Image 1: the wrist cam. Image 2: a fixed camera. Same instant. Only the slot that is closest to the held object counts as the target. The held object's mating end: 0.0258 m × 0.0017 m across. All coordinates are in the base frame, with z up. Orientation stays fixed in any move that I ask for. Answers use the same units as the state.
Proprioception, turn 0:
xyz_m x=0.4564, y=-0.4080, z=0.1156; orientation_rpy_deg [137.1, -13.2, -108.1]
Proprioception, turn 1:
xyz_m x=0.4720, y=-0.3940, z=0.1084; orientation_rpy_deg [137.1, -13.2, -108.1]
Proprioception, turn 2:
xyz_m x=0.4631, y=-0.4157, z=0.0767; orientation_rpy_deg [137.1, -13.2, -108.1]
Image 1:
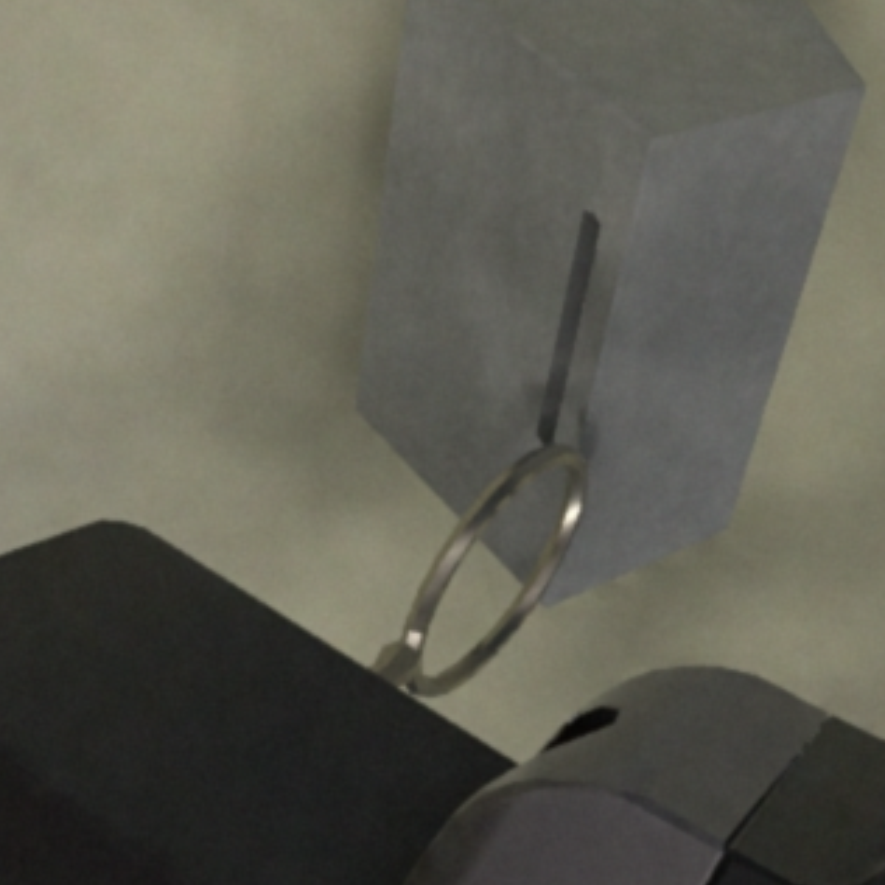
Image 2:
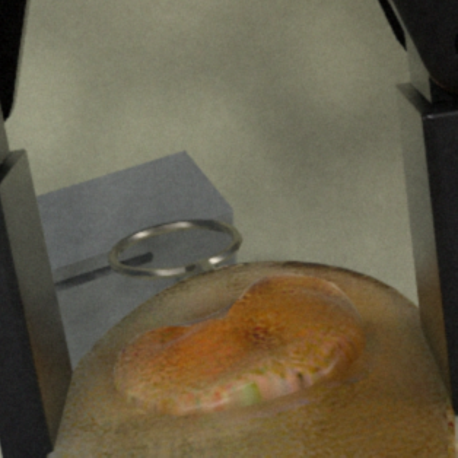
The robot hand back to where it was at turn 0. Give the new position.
x=0.4564, y=-0.4080, z=0.1156
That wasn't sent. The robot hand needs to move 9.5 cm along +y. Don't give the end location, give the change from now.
x=0.0000, y=0.0950, z=0.0000
